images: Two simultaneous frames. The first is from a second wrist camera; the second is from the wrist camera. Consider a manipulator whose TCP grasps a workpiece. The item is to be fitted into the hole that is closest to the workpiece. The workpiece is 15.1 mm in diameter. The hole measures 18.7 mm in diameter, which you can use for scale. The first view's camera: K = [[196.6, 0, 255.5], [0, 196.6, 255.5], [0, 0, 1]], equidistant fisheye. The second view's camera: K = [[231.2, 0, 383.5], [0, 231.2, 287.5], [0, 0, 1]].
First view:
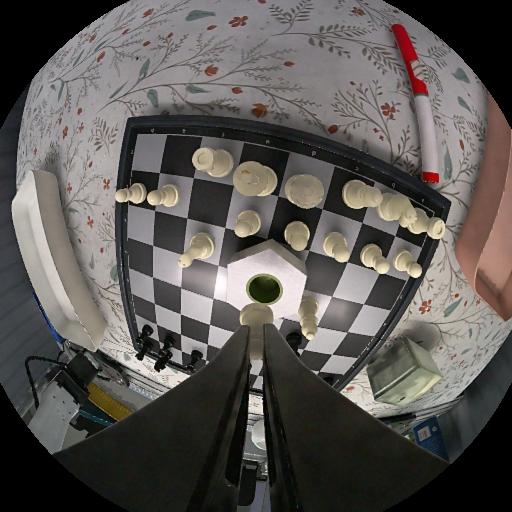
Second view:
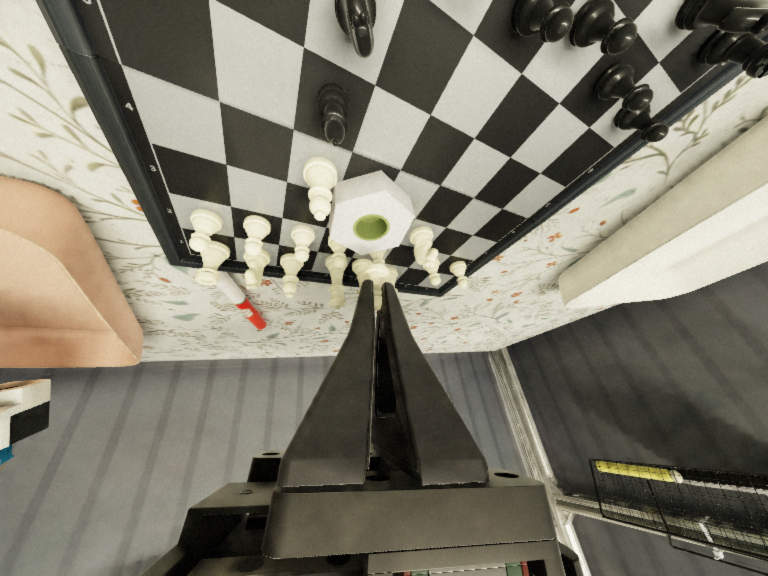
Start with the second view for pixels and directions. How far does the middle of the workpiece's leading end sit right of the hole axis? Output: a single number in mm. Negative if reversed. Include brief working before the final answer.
Leading end at [376, 272], hole at [371, 228]
Gap along the axis ≈ 29.0 mm
Pushed straight in, it lands at [370, 233]
Its miss has a component of 1.2 px left
Scale that way ≈ 1.65 px/mm
Offset = 1.2 / 1.65 = 0.7 mm
Final answer: -0.7
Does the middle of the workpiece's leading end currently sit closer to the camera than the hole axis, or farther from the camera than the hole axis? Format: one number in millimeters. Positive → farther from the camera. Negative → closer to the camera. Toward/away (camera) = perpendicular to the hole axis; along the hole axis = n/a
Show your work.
The second view: leading end at [376, 272], hole at [371, 228]
The first view: leading end at [256, 314], hole at [264, 290]
Let g be the gap along the axis, d the offset away from the second view's camera, and s the offset to the right in the second view
s ≈ -0.7 mm
In the second view it looks 23.8 mm out along the axis: 0.72 g + 0.69 d = 23.8
In the first view it looks 11.7 mm out along the axis: 0.52 g - 0.78 d + 0.35 s = 11.7
Solving: g = 29.1 mm, d = 4.1 mm
Final answer: 4.1
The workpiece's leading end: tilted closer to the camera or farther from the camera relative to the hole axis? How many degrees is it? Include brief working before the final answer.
Leading end at [376, 272]
20 mm back along its center line: [375, 302]
If it were straight, that would be at [380, 305]
The difference has a component of 2.4 px closer to the camera
At about 0.84 px/mm, that's 2.4 / 0.84 = 2.9 mm
Its tail end leans asin(2.9 / 20) = 8° that way, so its leading end points farther from the camera
Final answer: Farther, 8°
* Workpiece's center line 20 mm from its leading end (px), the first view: [256, 350]
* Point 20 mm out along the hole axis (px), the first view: [259, 310]
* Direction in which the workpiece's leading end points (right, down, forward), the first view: [0.01, -0.46, 0.89]
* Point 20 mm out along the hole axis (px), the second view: [375, 254]
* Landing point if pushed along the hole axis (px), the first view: [263, 284]
